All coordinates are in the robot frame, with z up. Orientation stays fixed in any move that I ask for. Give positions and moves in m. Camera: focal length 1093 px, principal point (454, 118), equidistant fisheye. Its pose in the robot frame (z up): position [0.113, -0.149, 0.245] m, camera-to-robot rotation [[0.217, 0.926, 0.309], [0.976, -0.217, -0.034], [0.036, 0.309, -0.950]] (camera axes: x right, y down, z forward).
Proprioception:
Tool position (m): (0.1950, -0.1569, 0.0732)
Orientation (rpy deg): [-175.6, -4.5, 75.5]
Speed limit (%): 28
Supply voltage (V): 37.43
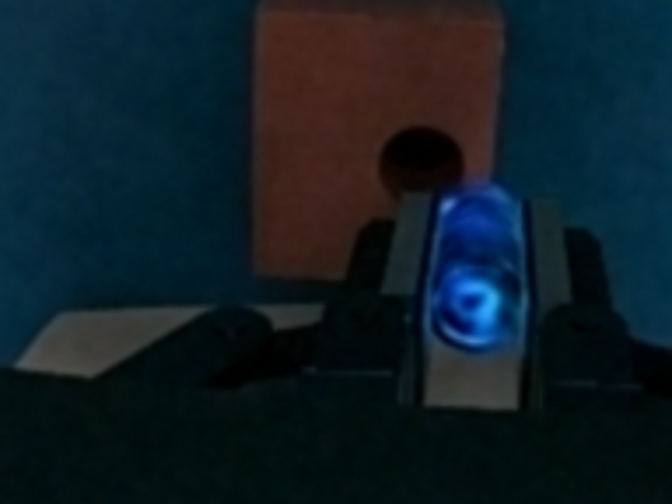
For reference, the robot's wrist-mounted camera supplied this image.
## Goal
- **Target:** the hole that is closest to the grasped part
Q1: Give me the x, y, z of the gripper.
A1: (0.1950, -0.1569, 0.0732)
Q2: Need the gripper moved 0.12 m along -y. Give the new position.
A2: (0.1950, -0.2769, 0.0732)
